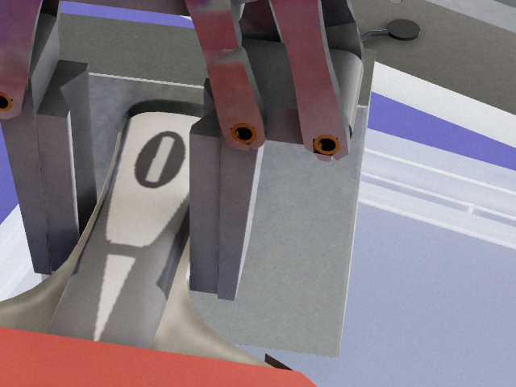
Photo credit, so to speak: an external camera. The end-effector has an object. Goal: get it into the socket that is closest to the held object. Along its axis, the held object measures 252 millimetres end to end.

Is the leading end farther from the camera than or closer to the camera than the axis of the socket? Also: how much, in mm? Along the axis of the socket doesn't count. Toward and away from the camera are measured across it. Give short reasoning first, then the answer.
Leading end at (177, 147), socket at (181, 135)
Gap along the axis ≈ 2.2 mm
Pushed straight in, it lands at (178, 143)
Its miss has a component of 8.4 px farther from the camera
Scale that way ≈ 2.63 px/mm
Offset = 8.4 / 2.63 = 3.2 mm
Answer: 3.2 mm farther
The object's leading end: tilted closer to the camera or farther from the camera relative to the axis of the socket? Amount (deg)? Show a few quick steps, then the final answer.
If it were straight, the object would be seen about 40° from end-on
It's seen about 33° from end-on
Its tail end leans 40 - 33 = 7° closer to the camera, so its leading end points farther from the camera
Answer: 7 degrees farther
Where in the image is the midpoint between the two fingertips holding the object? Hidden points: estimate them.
(143, 252)
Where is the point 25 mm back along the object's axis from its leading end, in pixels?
(159, 192)
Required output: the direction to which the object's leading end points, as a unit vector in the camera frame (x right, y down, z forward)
[0.15, -0.53, 0.83]
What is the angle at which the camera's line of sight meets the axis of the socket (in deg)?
39
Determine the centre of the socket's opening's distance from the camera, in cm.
42.9 cm
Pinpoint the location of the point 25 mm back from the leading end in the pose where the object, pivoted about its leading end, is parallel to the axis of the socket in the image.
(160, 202)
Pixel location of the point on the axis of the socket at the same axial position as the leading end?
(179, 139)
